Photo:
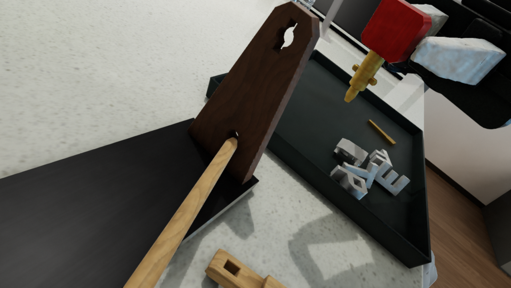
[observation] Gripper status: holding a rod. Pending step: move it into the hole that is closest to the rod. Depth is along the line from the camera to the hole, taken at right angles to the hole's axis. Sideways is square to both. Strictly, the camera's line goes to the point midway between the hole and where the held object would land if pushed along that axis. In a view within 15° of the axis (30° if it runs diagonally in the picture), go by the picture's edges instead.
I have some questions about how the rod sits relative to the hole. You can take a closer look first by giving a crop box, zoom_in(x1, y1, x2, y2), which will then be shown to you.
zoom_in(170, 90, 270, 190)
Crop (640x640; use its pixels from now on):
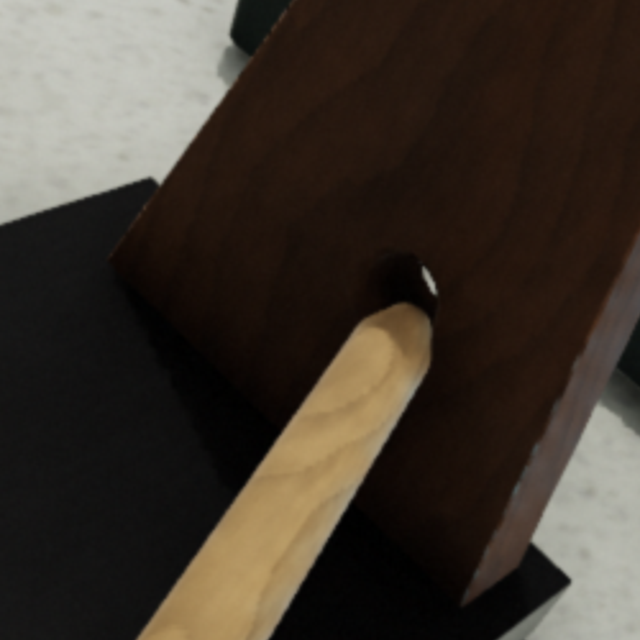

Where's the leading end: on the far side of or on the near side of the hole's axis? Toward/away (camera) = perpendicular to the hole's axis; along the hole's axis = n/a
Near side

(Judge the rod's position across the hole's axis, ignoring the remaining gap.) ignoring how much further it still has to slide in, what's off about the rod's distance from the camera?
it's too close

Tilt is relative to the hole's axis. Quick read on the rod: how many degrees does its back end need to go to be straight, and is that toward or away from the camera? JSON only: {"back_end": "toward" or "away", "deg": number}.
{"back_end": "away", "deg": 14}

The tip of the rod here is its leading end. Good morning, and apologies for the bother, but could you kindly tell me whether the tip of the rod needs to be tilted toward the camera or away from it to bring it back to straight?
Toward

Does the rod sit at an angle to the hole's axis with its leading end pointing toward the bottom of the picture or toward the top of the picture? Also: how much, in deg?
Up, 14°

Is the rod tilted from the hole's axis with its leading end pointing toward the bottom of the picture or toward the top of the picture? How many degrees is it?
Up, 14°
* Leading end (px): (406, 326)
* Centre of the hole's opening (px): (398, 295)
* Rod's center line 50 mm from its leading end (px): (239, 585)
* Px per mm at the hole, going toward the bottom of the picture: 9.9
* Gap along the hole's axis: 3.9 mm
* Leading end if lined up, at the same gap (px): (376, 306)
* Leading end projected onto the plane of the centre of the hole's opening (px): (427, 315)
